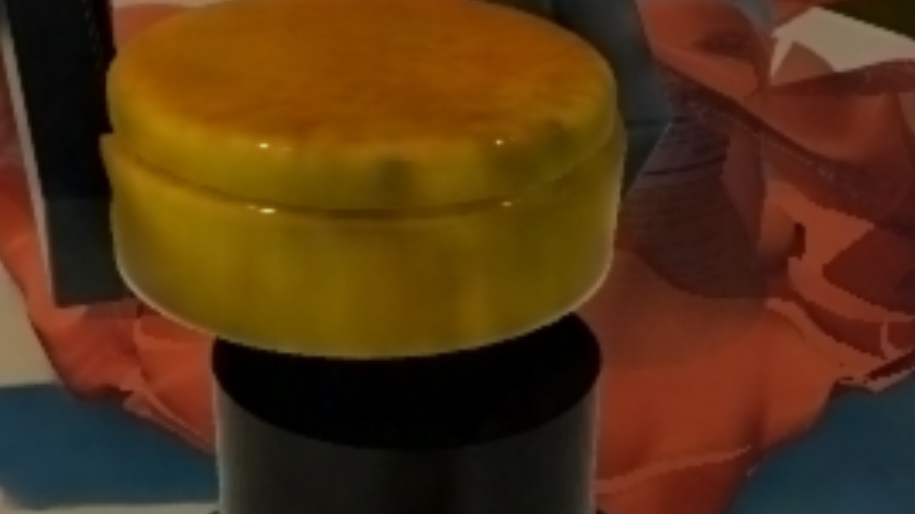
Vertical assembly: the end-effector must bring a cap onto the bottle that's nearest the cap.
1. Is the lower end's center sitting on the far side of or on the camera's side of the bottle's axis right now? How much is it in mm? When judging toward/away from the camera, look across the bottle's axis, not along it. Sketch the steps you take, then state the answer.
Lower end at x=368, y=239, bottle at x=408, y=348
Gap along the axis ≈ 7.2 mm
Pushed straight on, it lands at x=369, y=318
Its miss has a component of 30.3 px away from the camera
Scale that way ≈ 5.69 px/mm
Offset = 30.3 / 5.69 = 5.3 mm
=> 5.3 mm to the far side
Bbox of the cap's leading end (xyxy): [116, 146, 611, 358]
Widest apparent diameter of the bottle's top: 393 px
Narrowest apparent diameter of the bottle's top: 186 px
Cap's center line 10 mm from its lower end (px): x=366, y=123
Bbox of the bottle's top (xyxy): [208, 264, 601, 450]
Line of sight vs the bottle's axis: 62°
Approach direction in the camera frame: [-0.05, 0.85, 0.52]
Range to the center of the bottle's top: 13.8 cm
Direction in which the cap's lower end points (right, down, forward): [-0.06, 0.85, 0.52]
